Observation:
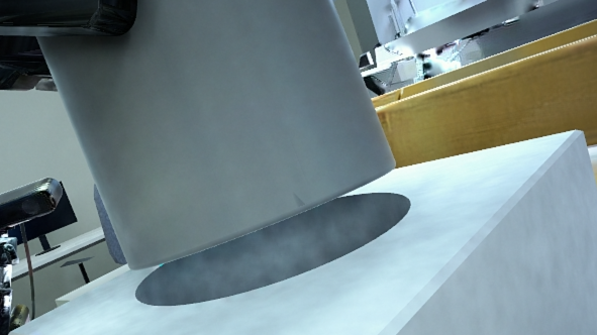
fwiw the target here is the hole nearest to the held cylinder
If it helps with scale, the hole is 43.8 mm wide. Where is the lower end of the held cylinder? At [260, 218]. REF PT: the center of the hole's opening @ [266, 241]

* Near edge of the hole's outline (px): [280, 281]
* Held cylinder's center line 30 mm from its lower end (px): [189, 39]
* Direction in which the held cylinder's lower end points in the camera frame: [0.37, 0.93, 0.02]
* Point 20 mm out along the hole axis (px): [223, 120]
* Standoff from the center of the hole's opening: 3.8 mm
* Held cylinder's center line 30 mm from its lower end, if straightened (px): [193, 31]
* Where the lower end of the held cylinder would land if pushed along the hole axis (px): [267, 240]
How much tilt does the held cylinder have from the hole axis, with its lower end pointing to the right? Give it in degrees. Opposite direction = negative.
2
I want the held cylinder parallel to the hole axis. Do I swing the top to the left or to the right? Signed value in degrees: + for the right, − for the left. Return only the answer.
2
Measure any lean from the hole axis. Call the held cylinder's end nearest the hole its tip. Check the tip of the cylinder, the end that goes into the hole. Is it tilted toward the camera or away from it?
Toward the camera
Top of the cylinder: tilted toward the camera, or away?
Away
